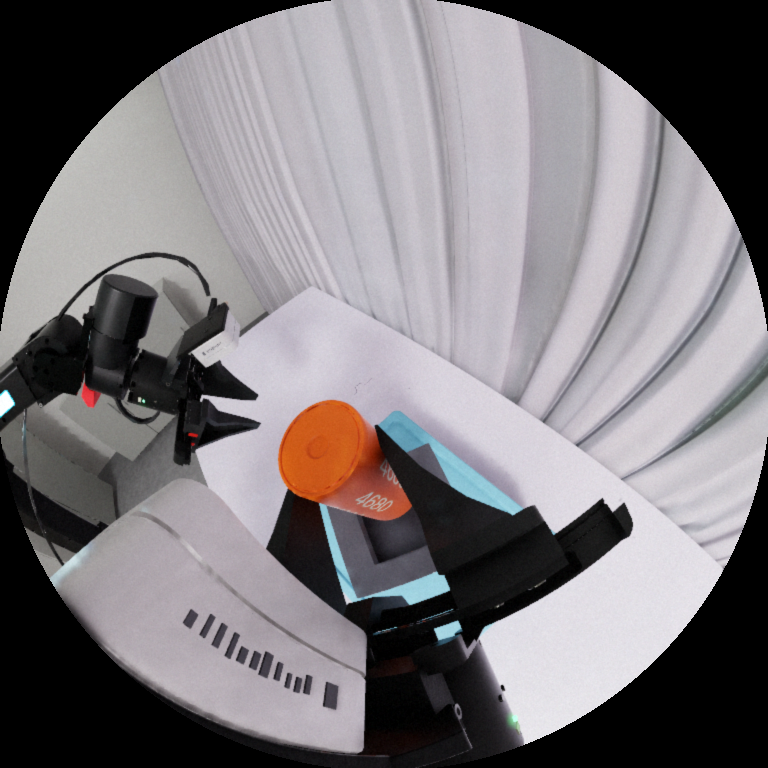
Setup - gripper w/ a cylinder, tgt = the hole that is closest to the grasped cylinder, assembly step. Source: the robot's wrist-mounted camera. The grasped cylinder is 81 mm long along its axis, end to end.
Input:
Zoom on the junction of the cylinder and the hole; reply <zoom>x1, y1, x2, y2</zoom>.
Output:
<zoom>290, 390, 520, 620</zoom>
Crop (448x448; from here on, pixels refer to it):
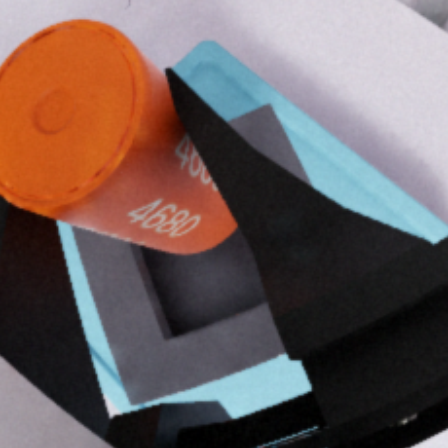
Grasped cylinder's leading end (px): (187, 189)

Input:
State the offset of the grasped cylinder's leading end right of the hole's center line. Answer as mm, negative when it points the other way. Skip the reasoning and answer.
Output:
-4.4

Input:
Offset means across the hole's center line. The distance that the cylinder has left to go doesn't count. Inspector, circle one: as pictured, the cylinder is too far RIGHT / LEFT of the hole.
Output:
Left

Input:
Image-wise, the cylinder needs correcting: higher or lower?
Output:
Lower

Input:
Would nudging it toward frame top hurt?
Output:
Yes

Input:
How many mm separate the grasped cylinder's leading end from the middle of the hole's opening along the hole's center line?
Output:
Unclear when looking along the axis: probably 4 to 24 mm. A side view would settle it.
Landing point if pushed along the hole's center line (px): (193, 197)
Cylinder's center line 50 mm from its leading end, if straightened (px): (154, 142)
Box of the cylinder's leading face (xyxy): [128, 127, 252, 254]
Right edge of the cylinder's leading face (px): (252, 182)

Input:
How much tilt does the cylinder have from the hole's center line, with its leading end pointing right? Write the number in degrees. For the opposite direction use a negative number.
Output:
12

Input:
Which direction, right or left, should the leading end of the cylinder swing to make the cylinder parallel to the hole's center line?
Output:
Left
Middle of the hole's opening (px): (205, 253)

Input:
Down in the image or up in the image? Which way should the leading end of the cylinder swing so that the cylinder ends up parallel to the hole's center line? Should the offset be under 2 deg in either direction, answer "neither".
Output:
neither

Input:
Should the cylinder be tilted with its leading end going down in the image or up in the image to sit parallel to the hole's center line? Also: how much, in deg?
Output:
Down, 1 deg
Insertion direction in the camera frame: [0.18, 0.59, 0.79]
